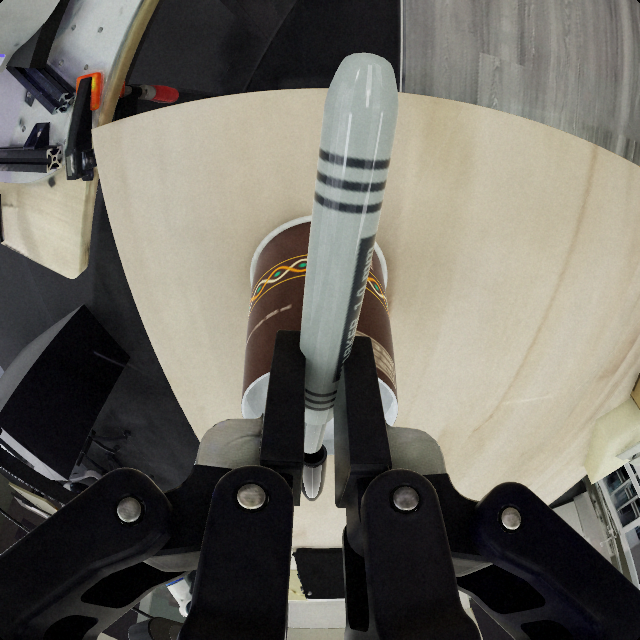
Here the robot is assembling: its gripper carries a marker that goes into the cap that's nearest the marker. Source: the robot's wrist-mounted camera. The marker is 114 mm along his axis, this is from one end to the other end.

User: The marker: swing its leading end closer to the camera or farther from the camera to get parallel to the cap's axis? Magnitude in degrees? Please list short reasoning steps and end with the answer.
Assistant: Leading end at (309, 442)
50 mm back along its center line: (323, 358)
If it were straight, that would be at (309, 340)
The difference has a component of 16.8 px closer to the camera
At about 2.63 px/mm, that's 16.8 / 2.63 = 6.4 mm
Its back end leans asin(6.4 / 50) = 7° that way, so its leading end points farther from the camera
Answer: 7 degrees closer
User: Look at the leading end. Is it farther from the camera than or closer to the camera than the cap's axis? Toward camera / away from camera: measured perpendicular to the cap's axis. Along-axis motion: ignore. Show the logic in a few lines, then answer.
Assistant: Leading end at (309, 442), cap at (311, 452)
Gap along the axis ≈ 13.4 mm
Pushed straight in, it lands at (310, 459)
Its miss has a component of 6.5 px closer to the camera
Scale that way ≈ 2.07 px/mm
Offset = 6.5 / 2.07 = 3.1 mm
Answer: Closer
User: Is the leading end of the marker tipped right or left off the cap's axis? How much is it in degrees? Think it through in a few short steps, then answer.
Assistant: Leading end at (309, 442)
50 mm back along its center line: (323, 358)
If it were straight, that would be at (309, 340)
The difference has a component of 14.0 px right
At about 3.98 px/mm, that's 14.0 / 3.98 = 3.5 mm
Its back end leans asin(3.5 / 50) = 4° that way, so its leading end points left
Answer: 4 degrees left
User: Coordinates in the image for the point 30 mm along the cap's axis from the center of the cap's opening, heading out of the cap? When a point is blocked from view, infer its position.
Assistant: (311, 409)
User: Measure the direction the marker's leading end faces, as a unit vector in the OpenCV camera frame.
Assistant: [-0.09, 0.73, 0.68]
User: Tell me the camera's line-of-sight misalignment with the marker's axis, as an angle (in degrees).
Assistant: 24
